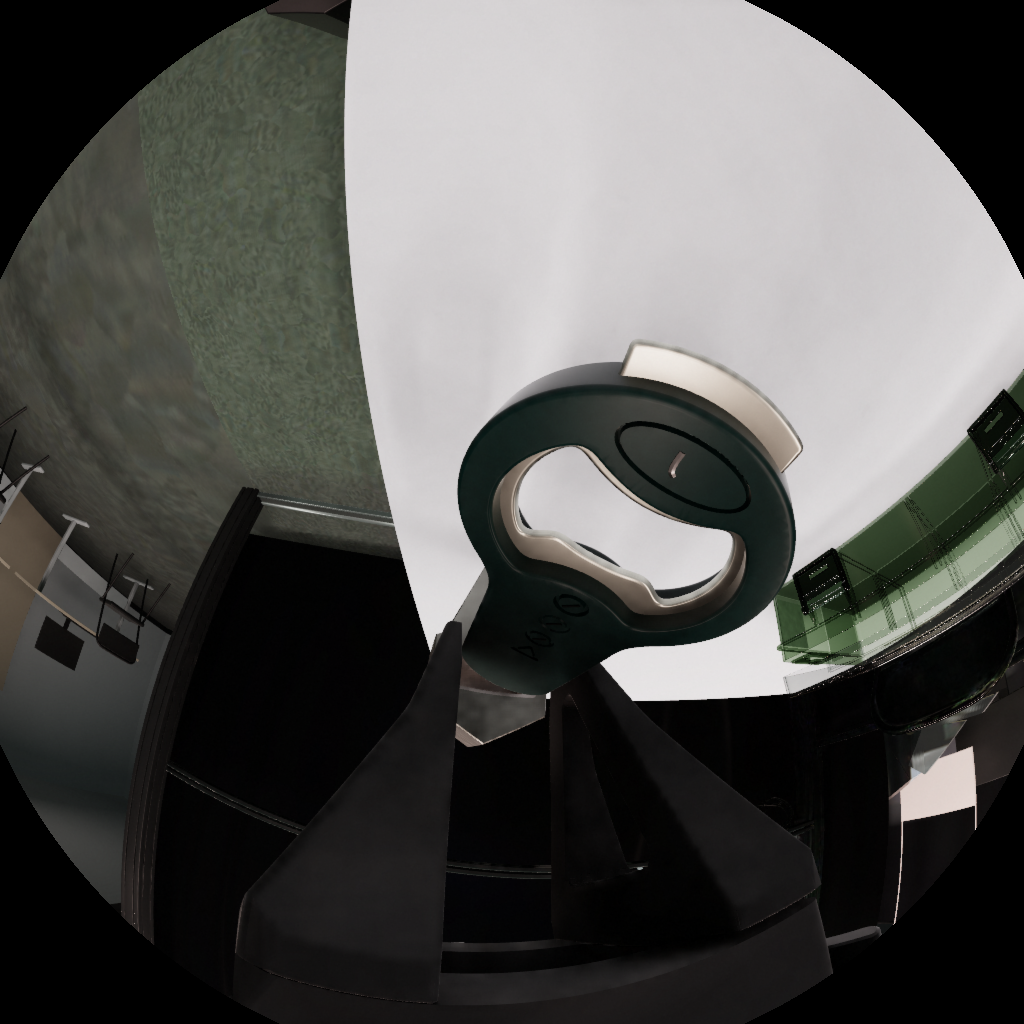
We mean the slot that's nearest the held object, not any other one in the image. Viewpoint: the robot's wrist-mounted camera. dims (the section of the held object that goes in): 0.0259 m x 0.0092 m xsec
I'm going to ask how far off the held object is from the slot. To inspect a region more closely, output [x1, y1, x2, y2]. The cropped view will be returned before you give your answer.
[380, 430, 660, 710]
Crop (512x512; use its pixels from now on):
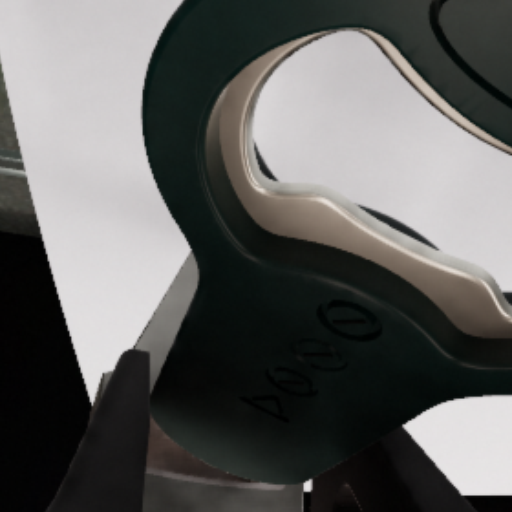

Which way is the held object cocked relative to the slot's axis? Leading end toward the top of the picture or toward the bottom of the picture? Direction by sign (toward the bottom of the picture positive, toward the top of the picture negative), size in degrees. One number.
1

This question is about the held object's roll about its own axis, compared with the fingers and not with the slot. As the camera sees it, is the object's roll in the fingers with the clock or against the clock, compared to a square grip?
with the clock

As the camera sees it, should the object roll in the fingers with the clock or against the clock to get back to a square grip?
against the clock

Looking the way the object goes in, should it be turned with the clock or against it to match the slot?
Against it

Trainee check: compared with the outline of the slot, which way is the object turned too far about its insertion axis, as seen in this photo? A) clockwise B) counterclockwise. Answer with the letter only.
A

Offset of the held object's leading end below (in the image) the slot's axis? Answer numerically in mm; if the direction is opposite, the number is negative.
1.7

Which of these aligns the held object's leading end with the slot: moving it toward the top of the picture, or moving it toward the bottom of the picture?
Up
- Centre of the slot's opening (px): [201, 451]
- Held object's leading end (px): [218, 441]
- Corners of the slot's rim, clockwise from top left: [132, 412], [274, 436], [270, 486], [124, 464]
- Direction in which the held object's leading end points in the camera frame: [-0.26, 0.60, 0.76]
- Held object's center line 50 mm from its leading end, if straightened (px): [342, 324]
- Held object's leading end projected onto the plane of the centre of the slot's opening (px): [198, 459]
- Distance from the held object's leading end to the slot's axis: 1.8 mm
